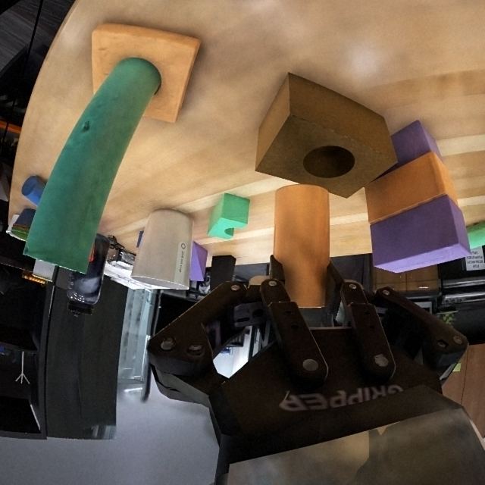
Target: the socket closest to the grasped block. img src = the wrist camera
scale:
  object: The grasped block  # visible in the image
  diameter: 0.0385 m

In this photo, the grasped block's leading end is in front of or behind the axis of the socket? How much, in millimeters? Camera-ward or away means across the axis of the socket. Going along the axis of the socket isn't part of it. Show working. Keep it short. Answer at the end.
Leading end at [301, 193], socket at [329, 163]
Gap along the axis ≈ 25.2 mm
Pushed straight in, it lands at [301, 165]
Its miss has a component of 1.0 px away from the viewer
Scale that way ≈ 0.81 px/mm
Offset = 1.0 / 0.81 = 1.2 mm
So: behind, 1.2 mm
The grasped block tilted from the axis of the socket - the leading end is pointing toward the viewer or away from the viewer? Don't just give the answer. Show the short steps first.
If it were straight, the grasped block would be seen about 59° from end-on
It's seen about 71° from end-on
Its back end leans 71 - 59 = 12° away from the viewer, so its leading end points toward the viewer
So: toward
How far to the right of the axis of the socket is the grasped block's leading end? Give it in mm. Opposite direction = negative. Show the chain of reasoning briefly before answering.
Leading end at [301, 193], socket at [329, 163]
Gap along the axis ≈ 25.2 mm
Pushed straight in, it lands at [301, 165]
Its miss has a component of 27.7 px to the left
Scale that way ≈ 1.33 px/mm
Offset = 27.7 / 1.33 = 20.8 mm
So: -20.8
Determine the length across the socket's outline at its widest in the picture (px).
52 px
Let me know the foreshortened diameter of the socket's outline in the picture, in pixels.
32 px
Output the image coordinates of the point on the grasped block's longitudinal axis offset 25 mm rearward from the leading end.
[301, 228]
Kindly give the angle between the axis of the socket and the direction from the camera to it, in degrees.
52 degrees
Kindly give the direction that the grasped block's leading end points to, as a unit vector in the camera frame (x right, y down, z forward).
[0.06, -0.99, 0.13]
